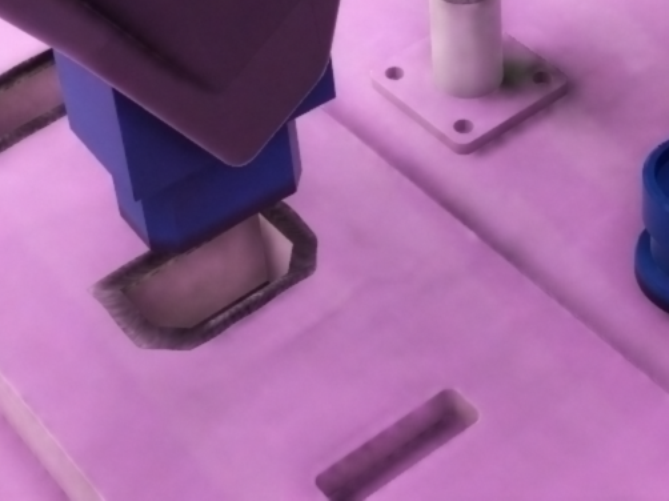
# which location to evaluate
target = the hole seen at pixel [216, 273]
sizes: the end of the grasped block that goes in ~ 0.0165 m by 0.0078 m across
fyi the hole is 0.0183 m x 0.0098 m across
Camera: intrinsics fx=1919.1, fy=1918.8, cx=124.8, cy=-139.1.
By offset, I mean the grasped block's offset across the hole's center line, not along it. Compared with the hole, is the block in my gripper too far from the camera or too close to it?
It's too close to the camera.

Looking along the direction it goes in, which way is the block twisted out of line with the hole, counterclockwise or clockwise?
It's twisted 4° clockwise out of line.

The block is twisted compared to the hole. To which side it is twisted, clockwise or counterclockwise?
Clockwise

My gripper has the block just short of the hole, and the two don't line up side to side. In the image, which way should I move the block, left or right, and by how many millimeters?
Left, 1.2 mm
